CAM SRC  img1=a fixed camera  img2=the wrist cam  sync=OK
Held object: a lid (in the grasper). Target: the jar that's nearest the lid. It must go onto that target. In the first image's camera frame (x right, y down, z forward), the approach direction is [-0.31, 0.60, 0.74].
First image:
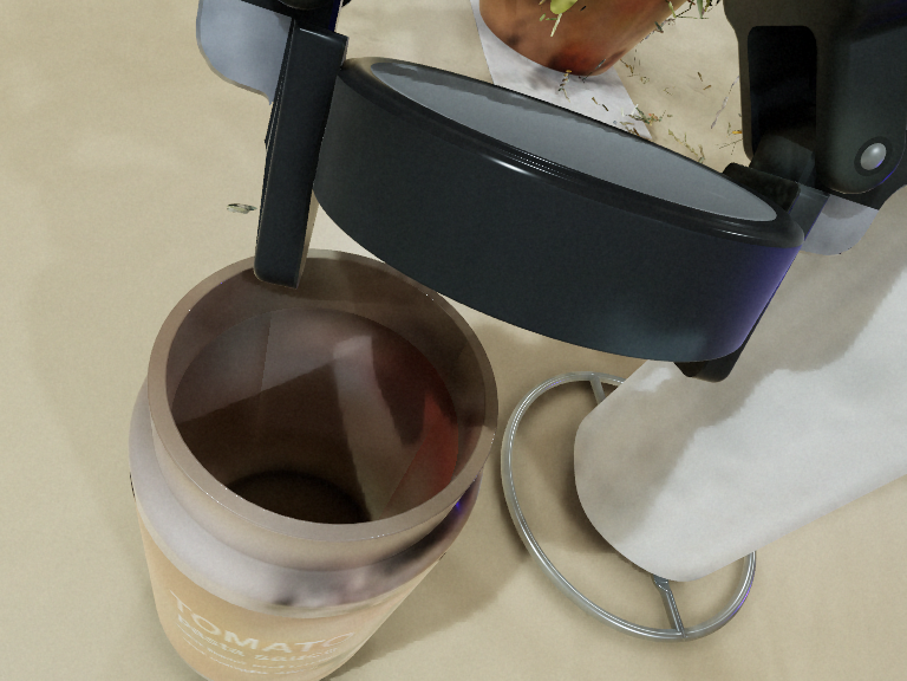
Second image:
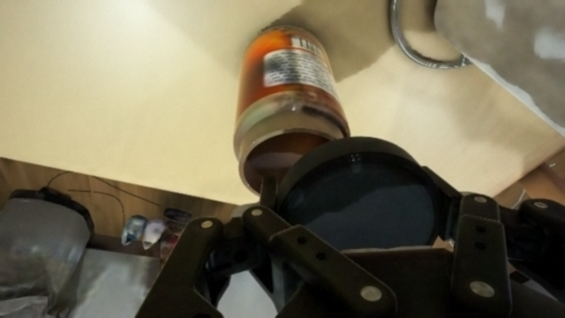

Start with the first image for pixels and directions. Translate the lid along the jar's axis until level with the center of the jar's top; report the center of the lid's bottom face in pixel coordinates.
[464, 356]
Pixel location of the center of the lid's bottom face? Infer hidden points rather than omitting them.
[531, 236]
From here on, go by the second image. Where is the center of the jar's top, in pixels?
[294, 171]
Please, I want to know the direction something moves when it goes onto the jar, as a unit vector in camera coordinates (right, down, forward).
[-0.04, -0.71, 0.70]
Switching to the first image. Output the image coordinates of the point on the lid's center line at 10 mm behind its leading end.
[553, 180]
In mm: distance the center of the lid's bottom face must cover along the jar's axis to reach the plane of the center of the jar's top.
35 mm
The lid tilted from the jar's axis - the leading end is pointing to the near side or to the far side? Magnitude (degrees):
20 degrees to the near side
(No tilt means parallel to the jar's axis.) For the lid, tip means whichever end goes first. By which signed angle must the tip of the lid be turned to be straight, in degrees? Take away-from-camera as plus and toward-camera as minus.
+20°
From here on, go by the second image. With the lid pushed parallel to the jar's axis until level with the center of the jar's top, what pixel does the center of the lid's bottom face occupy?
[338, 156]
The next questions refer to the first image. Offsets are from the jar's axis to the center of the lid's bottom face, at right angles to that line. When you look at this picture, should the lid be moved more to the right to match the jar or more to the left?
left
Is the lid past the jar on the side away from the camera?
Yes
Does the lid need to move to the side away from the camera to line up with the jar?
No
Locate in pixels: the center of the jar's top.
[339, 370]
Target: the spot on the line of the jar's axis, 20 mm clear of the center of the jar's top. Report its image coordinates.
[360, 303]
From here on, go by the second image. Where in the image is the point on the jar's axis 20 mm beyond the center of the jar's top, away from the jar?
[297, 198]
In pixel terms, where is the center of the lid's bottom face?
[350, 206]
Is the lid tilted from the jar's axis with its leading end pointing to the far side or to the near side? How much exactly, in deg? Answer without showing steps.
20 degrees to the far side
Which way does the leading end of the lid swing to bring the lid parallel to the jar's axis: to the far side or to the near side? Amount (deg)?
20 degrees to the near side
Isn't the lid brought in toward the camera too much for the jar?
Yes
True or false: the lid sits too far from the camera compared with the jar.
False
